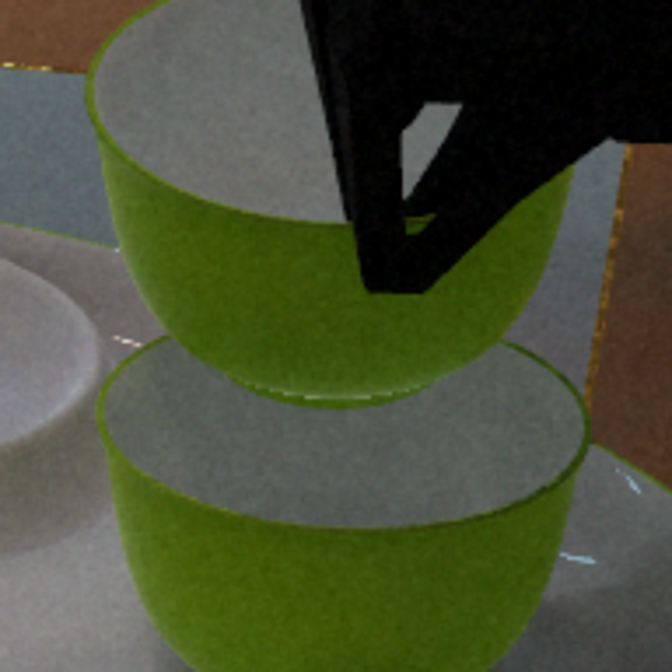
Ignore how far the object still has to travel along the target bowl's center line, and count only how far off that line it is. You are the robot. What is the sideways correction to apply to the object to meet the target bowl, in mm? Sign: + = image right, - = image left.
+4 mm

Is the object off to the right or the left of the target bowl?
It's off to the left.

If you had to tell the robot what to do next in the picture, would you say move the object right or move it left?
I'd say move it right.

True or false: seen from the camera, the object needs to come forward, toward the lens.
True

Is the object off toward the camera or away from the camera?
away from the camera

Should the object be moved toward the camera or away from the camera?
toward the camera

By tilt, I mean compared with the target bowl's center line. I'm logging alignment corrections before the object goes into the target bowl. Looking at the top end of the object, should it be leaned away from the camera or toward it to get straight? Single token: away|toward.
away

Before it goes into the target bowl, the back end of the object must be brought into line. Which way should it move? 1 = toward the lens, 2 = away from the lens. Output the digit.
2
